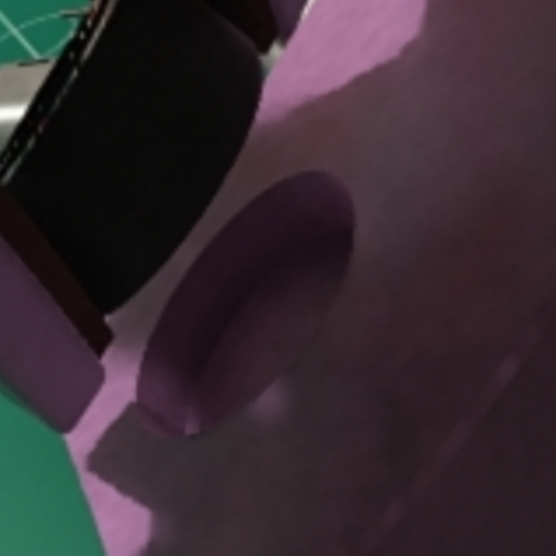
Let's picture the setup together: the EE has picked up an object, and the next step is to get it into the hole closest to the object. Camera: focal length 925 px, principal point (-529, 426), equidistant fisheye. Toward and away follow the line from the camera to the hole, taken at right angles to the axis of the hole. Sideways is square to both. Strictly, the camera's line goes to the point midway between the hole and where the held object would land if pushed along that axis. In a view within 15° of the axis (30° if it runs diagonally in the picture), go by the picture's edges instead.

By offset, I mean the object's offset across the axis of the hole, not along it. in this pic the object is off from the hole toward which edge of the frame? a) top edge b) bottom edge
a

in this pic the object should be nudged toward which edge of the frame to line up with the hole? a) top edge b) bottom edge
b

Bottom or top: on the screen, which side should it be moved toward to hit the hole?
bottom

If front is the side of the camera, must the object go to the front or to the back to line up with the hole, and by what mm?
To the back, 6.4 mm.

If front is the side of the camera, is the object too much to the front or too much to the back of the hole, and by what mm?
Too much to the front, 6.4 mm.

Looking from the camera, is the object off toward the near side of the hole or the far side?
Near side

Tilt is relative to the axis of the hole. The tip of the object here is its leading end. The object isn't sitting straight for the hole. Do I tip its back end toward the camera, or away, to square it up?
Toward

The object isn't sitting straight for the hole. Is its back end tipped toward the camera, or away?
Away
